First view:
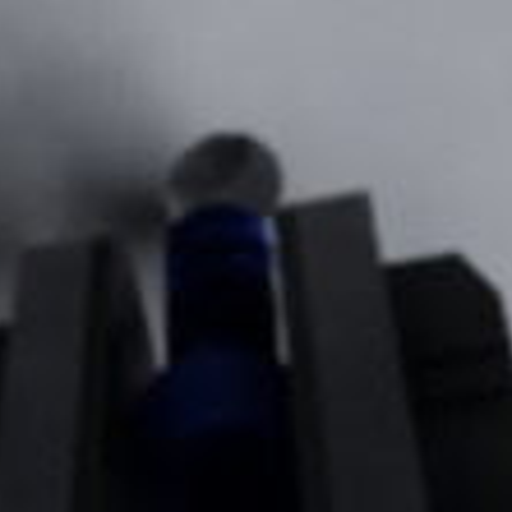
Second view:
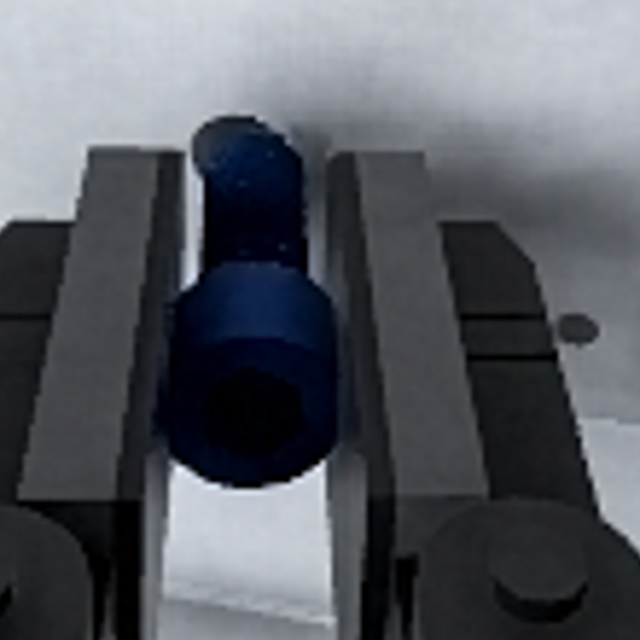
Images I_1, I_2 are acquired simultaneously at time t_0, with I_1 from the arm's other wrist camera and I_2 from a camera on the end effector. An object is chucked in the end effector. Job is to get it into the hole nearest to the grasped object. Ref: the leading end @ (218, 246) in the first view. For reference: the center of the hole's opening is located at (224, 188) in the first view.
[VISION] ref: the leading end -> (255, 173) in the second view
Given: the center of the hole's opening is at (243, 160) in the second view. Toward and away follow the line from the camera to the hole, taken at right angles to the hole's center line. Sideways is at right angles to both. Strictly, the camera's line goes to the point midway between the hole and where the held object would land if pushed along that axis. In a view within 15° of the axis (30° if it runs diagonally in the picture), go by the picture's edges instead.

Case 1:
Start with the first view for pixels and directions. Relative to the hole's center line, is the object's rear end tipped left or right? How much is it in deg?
15 degrees left

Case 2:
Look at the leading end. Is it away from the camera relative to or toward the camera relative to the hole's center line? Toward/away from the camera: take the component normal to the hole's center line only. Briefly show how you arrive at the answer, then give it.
The first view: leading end at (218, 246), hole at (224, 188)
The second view: leading end at (255, 173), hole at (243, 160)
Let g be the gap along the axis, d the offset away from the first view's camera, and s the offset to the right in the first view
s ≈ -2.6 mm
In the first view it looks 3.5 mm out along the axis: 0.44 g + 0.9 d + 0.02 s = 3.5
In the second view it looks 0.6 mm out along the axis: 0.68 g - 0.64 d + 0.37 s = 0.6
Solving: g = 4.1 mm, d = 1.9 mm
So: away

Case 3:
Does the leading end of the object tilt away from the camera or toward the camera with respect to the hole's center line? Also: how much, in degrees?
5 degrees toward
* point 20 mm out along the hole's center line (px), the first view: (289, 300)
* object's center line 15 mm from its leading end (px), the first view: (223, 370)
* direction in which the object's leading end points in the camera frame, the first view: [0.02, -0.60, 0.80]
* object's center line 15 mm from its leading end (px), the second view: (253, 289)
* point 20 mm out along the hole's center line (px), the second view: (177, 338)
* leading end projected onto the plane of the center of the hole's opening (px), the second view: (267, 139)
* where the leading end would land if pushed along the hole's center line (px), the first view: (206, 224)

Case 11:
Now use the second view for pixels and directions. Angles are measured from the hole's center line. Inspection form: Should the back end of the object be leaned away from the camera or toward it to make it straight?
The back end should be leaned 11° away from the camera.

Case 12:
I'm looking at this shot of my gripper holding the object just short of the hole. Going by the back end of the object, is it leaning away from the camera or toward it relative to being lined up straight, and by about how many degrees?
Toward the camera, 11°

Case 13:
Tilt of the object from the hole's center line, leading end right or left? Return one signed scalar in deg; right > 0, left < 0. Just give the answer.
-10

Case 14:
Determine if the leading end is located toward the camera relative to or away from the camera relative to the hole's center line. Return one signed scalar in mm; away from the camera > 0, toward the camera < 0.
-2.9
